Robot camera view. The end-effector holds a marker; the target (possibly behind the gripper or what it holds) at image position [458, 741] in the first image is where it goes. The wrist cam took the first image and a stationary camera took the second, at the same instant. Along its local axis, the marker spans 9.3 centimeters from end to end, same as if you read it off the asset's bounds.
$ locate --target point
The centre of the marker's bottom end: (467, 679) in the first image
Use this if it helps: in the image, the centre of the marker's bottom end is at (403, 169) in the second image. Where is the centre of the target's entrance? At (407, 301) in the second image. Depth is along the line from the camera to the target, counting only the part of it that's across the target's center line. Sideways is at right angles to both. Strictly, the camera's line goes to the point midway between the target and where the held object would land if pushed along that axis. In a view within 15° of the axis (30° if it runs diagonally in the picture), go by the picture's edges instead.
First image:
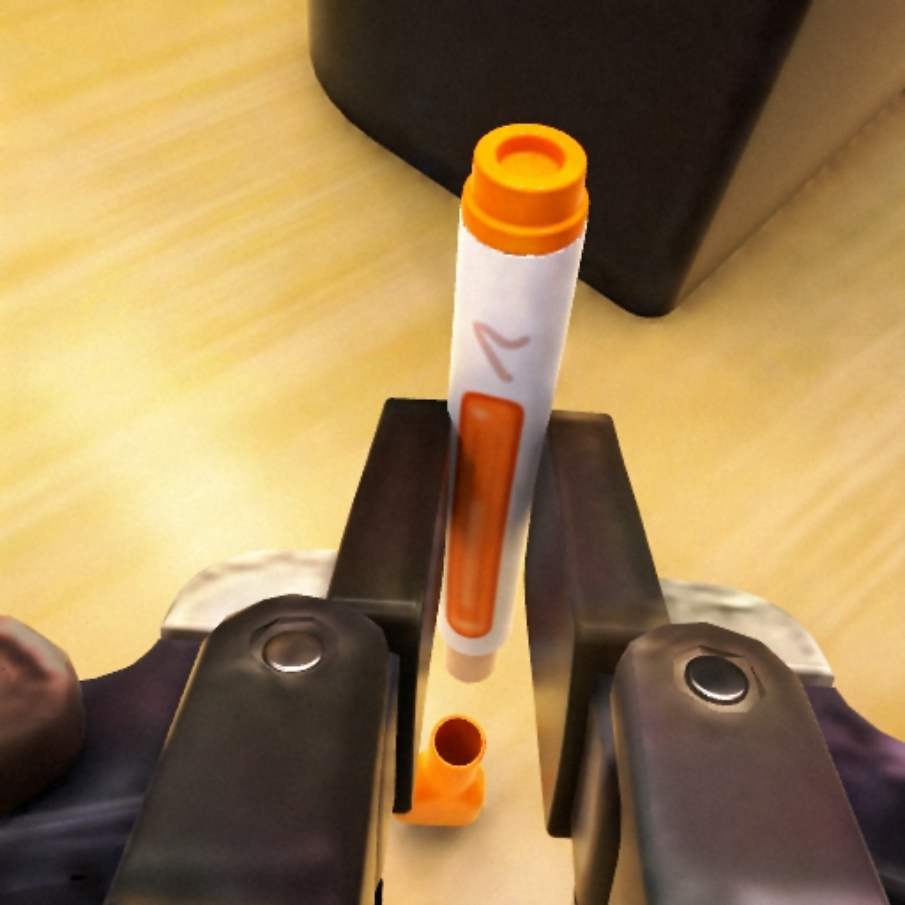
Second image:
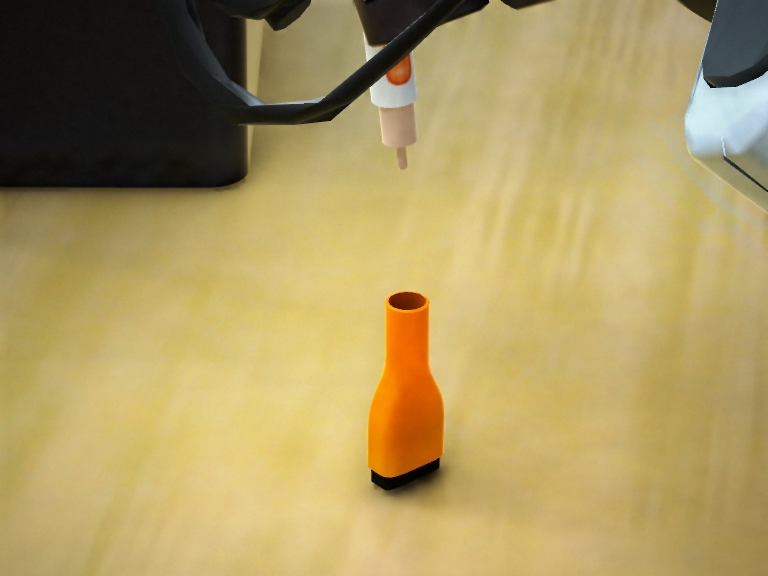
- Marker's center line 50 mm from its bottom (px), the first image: (492, 489)
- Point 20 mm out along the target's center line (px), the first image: (472, 705)
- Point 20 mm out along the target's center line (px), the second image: (408, 224)
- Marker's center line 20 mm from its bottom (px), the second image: (395, 88)
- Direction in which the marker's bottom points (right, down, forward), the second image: [0.09, 0.88, 0.46]
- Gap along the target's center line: 35.3 mm
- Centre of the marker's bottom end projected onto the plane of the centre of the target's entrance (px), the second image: (402, 306)
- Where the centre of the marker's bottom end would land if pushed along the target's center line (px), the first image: (443, 748)

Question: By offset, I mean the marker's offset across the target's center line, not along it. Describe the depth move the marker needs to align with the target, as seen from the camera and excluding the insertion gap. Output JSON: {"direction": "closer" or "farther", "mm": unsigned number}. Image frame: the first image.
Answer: {"direction": "farther", "mm": 2.2}

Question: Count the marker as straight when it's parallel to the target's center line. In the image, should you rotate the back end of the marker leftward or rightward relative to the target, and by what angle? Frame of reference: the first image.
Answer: Rightward, 5.2°

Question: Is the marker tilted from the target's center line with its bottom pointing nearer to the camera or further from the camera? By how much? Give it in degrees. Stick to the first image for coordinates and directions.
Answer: Nearer, 2.2 deg

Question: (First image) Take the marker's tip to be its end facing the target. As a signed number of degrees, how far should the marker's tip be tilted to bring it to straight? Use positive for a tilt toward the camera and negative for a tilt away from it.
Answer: -2.2°

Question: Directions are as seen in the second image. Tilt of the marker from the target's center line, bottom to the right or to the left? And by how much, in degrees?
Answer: Right, 5.6 deg

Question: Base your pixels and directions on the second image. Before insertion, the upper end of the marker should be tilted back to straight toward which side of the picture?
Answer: Right
